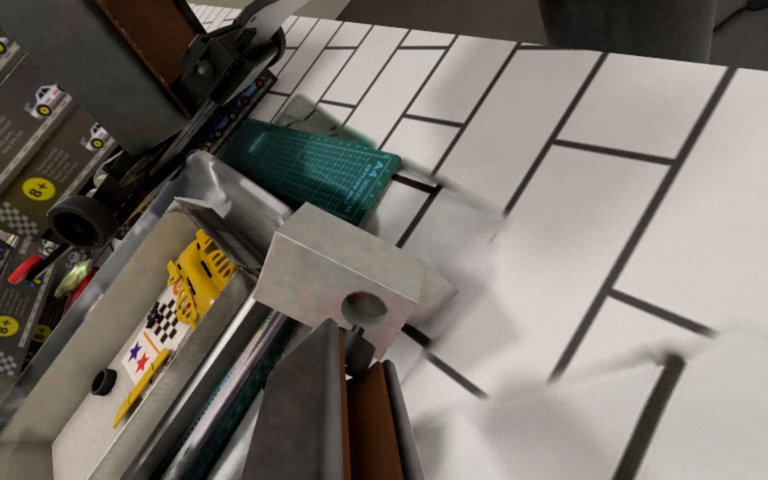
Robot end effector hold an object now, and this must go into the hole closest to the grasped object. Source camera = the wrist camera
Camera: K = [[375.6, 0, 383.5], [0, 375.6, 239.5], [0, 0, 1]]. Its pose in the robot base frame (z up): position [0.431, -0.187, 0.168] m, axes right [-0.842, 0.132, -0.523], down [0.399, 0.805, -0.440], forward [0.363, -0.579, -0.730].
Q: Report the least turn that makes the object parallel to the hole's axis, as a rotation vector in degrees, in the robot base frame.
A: [16, -17, 25]

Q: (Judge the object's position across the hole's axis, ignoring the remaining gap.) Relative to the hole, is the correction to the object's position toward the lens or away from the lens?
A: Away from the lens

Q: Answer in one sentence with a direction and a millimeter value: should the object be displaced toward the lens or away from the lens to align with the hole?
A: It should be displaced 8 mm away from the lens.

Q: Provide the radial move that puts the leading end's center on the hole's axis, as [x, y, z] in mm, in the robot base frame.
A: [6.3, 2.8, -4.2]

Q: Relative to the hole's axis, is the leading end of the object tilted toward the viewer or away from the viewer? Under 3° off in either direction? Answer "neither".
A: Toward

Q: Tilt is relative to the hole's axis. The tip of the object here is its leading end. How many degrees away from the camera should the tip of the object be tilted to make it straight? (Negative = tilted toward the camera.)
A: 34°

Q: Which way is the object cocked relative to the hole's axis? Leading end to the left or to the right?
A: Right

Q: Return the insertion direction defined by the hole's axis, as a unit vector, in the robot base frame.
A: [0.00, -0.84, -0.55]

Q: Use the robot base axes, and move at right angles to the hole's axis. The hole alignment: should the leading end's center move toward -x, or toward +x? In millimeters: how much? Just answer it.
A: 6 mm +x

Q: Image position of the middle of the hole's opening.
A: [364, 311]

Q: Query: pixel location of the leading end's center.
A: [359, 327]

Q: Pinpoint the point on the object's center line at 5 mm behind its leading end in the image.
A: [351, 342]

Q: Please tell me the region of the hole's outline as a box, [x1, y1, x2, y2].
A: [341, 291, 387, 330]

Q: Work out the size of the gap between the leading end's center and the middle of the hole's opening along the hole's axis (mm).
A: 18

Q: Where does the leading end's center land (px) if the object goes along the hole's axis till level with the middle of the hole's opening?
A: [371, 295]

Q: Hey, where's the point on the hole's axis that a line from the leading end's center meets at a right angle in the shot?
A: [351, 345]
